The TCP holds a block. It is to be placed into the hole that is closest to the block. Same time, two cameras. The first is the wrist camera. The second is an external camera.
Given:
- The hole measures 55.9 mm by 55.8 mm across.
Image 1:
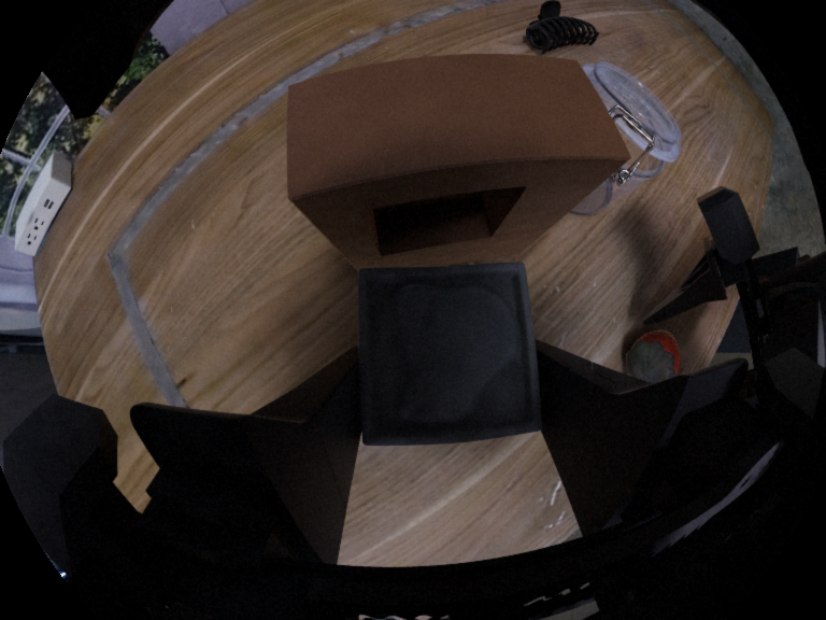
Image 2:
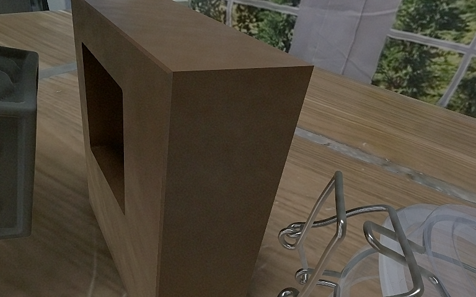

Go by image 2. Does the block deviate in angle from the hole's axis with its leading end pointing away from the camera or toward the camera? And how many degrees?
1.9° toward
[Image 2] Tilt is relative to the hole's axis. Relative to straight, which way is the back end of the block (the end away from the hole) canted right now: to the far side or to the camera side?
Far side
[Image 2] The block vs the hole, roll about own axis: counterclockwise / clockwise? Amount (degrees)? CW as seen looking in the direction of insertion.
1.4° clockwise
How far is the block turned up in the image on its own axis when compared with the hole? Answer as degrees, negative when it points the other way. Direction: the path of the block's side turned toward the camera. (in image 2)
-1.4
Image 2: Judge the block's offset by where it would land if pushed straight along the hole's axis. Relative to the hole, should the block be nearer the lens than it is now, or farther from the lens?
Nearer
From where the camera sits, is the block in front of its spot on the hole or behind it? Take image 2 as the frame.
behind
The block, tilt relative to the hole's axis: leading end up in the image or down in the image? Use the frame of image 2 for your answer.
down
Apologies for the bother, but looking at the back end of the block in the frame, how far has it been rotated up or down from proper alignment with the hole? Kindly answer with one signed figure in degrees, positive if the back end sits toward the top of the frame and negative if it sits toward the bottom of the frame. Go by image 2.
+12.0°
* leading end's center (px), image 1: (438, 288)
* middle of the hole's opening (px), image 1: (441, 226)
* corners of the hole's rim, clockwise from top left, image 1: (358, 211), (527, 186), (491, 237), (381, 256)
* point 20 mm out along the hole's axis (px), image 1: (451, 274)
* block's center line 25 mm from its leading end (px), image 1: (442, 351)
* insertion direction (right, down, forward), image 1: [-0.18, -0.98, 0.08]
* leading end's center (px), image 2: (36, 139)
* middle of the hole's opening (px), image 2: (102, 126)
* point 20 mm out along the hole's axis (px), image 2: (48, 133)
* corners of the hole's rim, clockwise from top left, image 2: (81, 40), (122, 89), (125, 217), (90, 148)
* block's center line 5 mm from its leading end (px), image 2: (21, 138)
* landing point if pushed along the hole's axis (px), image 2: (99, 130)
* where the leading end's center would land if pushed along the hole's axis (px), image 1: (426, 232)
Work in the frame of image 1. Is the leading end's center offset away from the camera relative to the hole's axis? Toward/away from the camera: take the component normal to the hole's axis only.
yes
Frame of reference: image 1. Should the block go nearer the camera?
Yes
